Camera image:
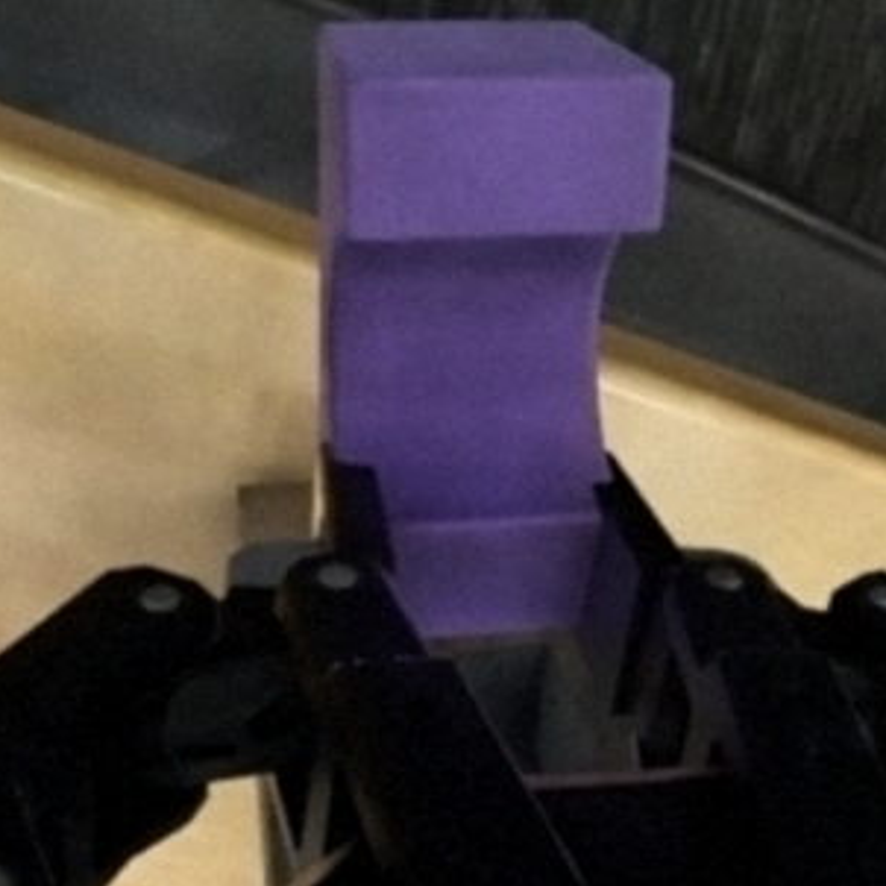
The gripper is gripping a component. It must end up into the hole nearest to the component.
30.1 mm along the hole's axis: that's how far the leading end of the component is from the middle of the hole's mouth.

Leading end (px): (453, 557)
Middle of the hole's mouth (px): (461, 730)
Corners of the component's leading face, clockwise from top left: (317, 493), (546, 482), (611, 627), (336, 646)
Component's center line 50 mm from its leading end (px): (473, 236)
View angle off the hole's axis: 49 deg
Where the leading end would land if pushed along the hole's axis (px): (443, 711)
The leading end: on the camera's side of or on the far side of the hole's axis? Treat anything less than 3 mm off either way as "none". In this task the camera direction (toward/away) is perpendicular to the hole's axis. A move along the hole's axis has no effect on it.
Far side
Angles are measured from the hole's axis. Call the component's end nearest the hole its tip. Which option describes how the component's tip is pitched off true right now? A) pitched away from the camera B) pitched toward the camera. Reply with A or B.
A
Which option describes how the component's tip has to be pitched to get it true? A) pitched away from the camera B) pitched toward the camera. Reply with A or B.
B
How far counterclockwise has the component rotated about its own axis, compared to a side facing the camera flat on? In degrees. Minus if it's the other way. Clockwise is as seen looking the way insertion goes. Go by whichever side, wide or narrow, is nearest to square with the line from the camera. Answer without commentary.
12
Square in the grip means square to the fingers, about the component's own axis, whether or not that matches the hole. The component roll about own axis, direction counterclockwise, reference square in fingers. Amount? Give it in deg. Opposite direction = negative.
2
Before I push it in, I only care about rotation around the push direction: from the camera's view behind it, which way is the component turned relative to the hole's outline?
Clockwise
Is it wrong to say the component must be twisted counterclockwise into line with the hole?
No
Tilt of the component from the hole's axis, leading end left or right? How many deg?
Left, 1 deg
